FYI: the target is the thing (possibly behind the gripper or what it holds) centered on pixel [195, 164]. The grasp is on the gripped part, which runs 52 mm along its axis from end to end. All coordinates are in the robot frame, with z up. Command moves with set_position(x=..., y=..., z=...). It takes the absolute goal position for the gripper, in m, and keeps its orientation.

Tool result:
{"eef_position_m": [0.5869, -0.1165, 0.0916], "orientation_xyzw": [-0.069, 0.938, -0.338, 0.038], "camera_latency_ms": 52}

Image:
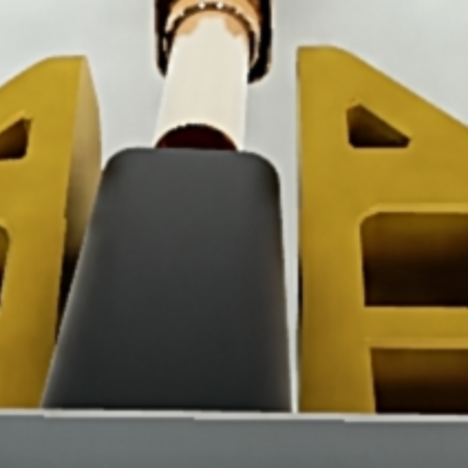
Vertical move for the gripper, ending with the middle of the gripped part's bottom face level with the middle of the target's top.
set_position(x=0.5869, y=-0.1165, z=0.0697)
